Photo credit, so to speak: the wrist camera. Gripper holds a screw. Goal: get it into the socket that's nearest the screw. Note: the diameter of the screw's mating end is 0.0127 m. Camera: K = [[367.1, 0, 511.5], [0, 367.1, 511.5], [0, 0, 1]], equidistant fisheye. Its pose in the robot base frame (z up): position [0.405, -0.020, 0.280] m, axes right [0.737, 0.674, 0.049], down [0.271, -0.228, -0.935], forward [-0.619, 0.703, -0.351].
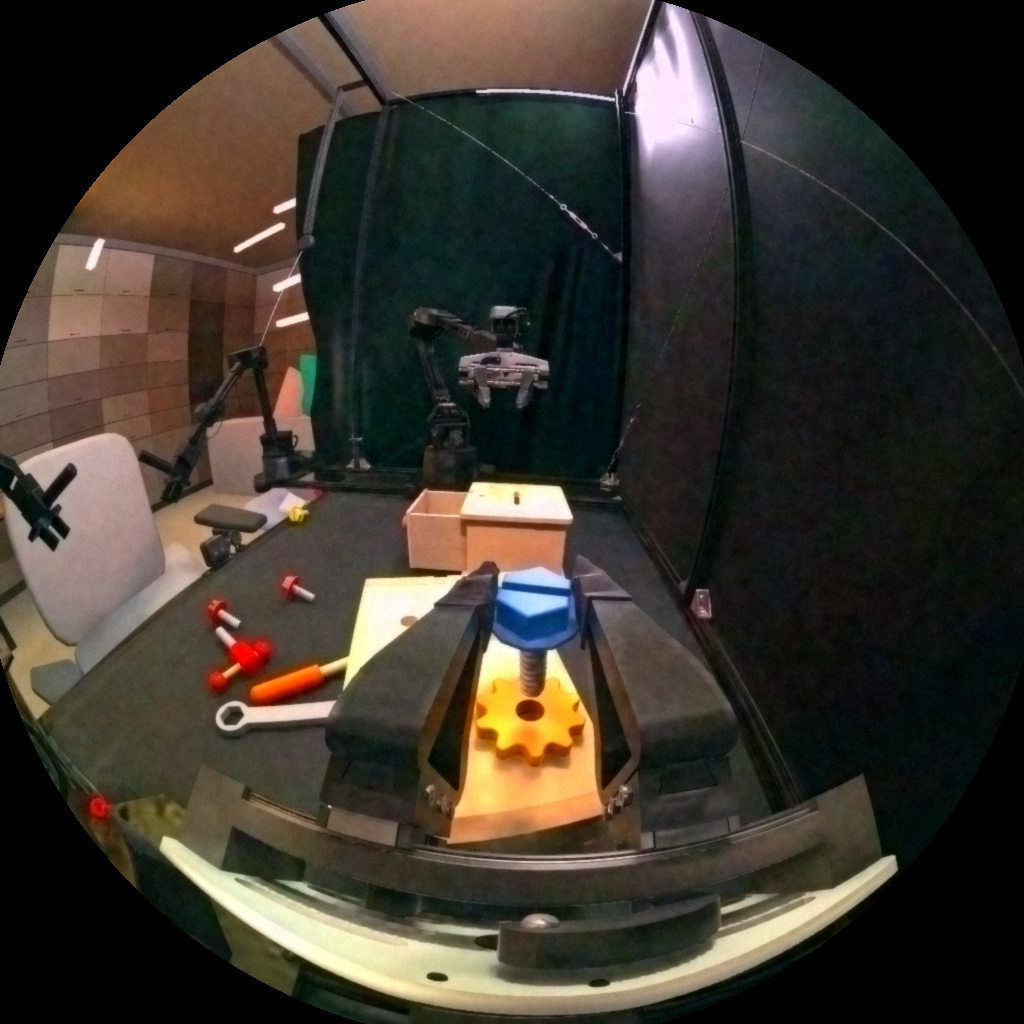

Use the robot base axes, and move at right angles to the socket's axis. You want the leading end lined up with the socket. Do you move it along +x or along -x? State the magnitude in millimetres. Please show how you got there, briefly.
Move right ≈ 0.4 mm, along [0.82, 0.57, 0.00]
Move farther from the camera ≈ 0.0 mm, along [-0.57, 0.82, 0.00]
x: 0.4 × 0.82 + 0.0 × -0.57 = 0.3 mm
Final answer: 0.3 mm +x

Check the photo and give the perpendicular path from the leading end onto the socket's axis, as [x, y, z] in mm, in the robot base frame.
[0.3, 0.2, 0.0]

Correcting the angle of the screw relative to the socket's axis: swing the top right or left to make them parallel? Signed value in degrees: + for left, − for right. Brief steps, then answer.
Leading end at (532, 687)
50 mm back along its center line: (534, 607)
If it were straight, that would be at (543, 597)
The difference has a component of 7.4 px left
At about 2.75 px/mm, that's 7.4 / 2.75 = 2.7 mm
Its top leans asin(2.7 / 50) = 3° that way, so its leading end points right
Final answer: -3

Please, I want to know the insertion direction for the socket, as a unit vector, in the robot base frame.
[0.00, 0.00, -1.00]

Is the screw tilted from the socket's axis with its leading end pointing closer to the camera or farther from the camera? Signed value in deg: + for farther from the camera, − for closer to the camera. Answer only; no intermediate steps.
+8

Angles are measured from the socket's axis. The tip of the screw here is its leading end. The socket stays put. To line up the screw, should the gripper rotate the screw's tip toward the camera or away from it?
Rotate the tip 8° toward the camera.

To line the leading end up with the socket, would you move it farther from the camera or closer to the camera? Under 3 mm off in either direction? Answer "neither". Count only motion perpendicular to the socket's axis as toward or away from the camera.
neither

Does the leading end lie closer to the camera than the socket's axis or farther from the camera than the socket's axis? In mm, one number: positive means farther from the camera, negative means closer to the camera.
0.0

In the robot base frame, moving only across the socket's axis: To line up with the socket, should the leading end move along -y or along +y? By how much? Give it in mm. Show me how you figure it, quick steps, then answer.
Move right ≈ 0.4 mm, along [0.82, 0.57, 0.00]
Move farther from the camera ≈ 0.0 mm, along [-0.57, 0.82, 0.00]
y: 0.4 × 0.57 + 0.0 × 0.82 = 0.2 mm
Final answer: 0.2 mm +y
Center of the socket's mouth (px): (530, 710)
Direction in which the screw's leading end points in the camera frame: [0.02, 0.88, 0.47]
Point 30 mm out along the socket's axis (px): (535, 667)
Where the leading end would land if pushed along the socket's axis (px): (529, 710)
